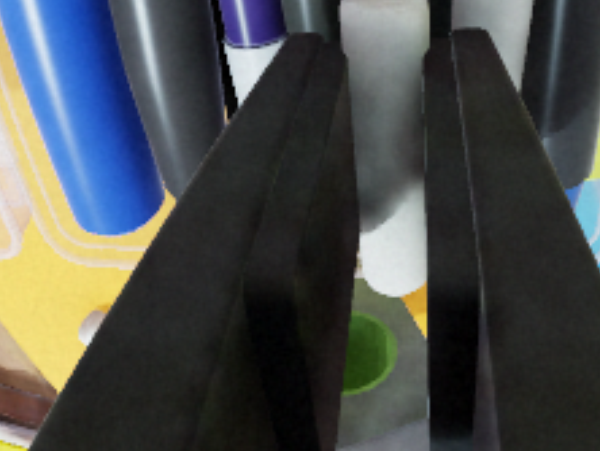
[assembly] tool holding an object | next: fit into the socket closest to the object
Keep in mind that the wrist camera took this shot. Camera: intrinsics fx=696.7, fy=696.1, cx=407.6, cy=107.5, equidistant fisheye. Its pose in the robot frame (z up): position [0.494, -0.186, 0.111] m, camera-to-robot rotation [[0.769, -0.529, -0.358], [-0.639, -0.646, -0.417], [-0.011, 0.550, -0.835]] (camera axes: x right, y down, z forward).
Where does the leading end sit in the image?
[397, 277]
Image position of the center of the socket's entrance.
[343, 351]
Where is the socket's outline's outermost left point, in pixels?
[294, 354]
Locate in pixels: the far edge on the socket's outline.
[341, 314]
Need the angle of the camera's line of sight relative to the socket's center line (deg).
37°
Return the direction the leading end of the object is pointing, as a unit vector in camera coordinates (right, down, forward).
[0.03, 0.90, 0.44]
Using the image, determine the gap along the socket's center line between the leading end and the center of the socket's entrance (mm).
15 mm
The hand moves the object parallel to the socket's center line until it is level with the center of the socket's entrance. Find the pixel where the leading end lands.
[400, 349]
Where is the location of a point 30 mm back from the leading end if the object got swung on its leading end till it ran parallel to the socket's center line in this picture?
[388, 69]
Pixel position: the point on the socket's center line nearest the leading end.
[333, 279]
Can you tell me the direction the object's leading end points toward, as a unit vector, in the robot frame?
[-0.61, -0.78, 0.13]
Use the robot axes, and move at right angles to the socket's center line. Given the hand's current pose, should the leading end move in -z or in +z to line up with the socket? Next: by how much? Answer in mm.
0 mm
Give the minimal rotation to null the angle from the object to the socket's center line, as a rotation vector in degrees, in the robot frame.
[6, -5, -1]
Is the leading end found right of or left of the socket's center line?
right
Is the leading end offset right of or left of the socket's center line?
right
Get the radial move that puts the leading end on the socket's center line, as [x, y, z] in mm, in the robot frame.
[-6.3, 5.0, 0.4]
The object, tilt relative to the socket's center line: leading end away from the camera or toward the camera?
toward
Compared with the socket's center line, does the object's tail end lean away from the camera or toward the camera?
away
